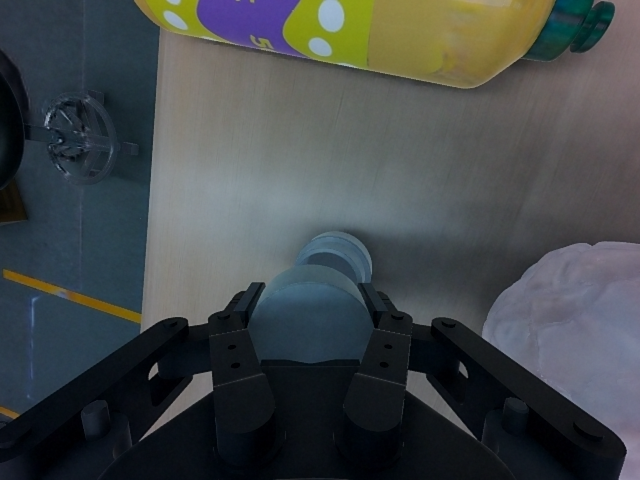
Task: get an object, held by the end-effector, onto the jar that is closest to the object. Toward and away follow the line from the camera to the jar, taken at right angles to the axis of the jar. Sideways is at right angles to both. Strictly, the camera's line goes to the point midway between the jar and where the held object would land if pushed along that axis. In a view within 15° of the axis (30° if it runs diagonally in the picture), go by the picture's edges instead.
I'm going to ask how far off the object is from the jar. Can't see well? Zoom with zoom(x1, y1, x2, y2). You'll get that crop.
zoom(220, 190, 430, 400)
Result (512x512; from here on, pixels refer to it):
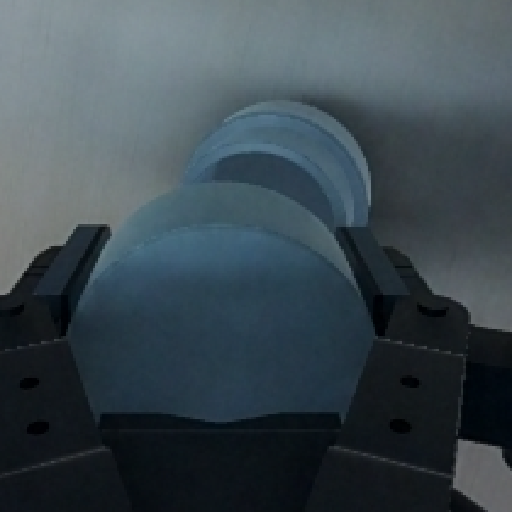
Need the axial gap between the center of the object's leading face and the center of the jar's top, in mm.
32 mm
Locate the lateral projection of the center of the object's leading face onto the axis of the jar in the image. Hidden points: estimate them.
(224, 282)
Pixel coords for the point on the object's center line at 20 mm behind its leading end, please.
(221, 365)
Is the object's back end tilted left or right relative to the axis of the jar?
Right
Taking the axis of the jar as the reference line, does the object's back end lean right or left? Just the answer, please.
Right
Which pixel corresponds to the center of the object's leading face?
(222, 308)
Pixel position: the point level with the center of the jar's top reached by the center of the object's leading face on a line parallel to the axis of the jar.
(255, 250)
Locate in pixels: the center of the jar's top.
(257, 228)
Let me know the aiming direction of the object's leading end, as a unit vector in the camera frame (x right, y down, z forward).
[-0.02, -0.21, 0.98]
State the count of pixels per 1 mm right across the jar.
4.1
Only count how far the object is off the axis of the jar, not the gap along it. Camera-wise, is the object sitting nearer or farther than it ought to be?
farther
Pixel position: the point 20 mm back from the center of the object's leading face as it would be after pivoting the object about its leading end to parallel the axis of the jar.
(193, 360)
